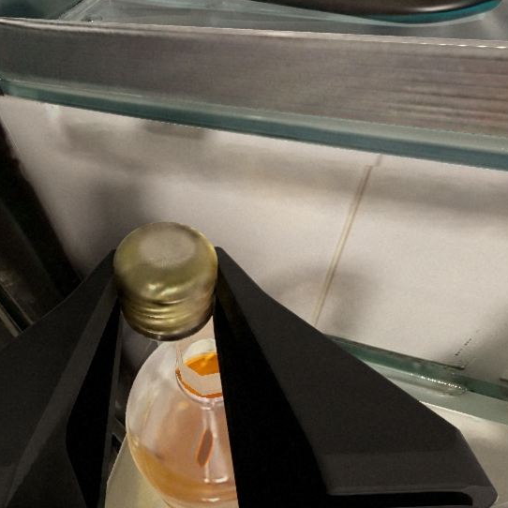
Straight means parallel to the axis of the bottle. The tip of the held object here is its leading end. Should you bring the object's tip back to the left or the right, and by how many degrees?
The right, 6.0°
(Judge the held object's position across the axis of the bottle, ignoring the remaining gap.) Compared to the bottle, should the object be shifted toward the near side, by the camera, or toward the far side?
Toward the near side, 3.6 mm.
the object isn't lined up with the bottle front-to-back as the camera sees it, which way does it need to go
forward, toward the camera
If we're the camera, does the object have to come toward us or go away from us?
toward us
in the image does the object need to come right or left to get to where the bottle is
right
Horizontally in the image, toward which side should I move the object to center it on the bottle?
The right.
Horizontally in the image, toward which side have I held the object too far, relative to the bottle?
The left.
